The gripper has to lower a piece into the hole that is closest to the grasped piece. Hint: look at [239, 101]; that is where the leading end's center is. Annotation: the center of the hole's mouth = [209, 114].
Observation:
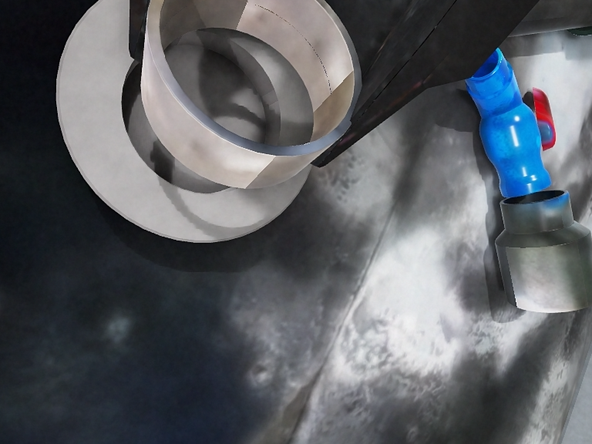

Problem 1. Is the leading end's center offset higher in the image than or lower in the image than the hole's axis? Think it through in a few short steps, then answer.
Leading end at [239, 101], hole at [209, 114]
Gap along the axis ≈ 21.8 mm
Pushed straight in, it lands at [214, 118]
Its miss has a component of 3.7 px toward the bottom of the picture
Scale that way ≈ 3.51 px/mm
Offset = 3.7 / 3.51 = 1.1 mm
Answer: Lower
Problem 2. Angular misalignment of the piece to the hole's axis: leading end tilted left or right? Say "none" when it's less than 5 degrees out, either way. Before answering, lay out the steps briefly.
Leading end at [239, 101]
10 mm back along its center line: [252, 78]
If it were straight, that would be at [255, 91]
The difference has a component of 1.7 px left
At about 4.37 px/mm, that's 1.7 / 4.37 = 0.4 mm
Its rear end leans asin(0.4 / 10) = 2° that way, so its leading end points right
Answer: none
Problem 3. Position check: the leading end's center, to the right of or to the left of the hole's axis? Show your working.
Leading end at [239, 101], hole at [209, 114]
Gap along the axis ≈ 21.8 mm
Pushed straight in, it lands at [214, 118]
Its miss has a component of 5.2 px right
Scale that way ≈ 3.43 px/mm
Offset = 5.2 / 3.43 = 1.5 mm
Answer: Right
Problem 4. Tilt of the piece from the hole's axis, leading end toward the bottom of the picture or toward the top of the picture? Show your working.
Leading end at [239, 101]
10 mm back along its center line: [252, 78]
If it were straight, that would be at [255, 91]
The difference has a component of 14.0 px toward the top of the picture
At about 4.74 px/mm, that's 14.0 / 4.74 = 3.0 mm
Its rear end leans asin(3.0 / 10) = 17° that way, so its leading end points toward the bottom of the picture
Answer: Down
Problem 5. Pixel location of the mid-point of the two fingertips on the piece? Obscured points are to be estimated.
[232, 116]
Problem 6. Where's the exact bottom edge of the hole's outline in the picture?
[210, 194]
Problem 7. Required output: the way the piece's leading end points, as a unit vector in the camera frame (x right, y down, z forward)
[-0.42, 0.23, 0.88]
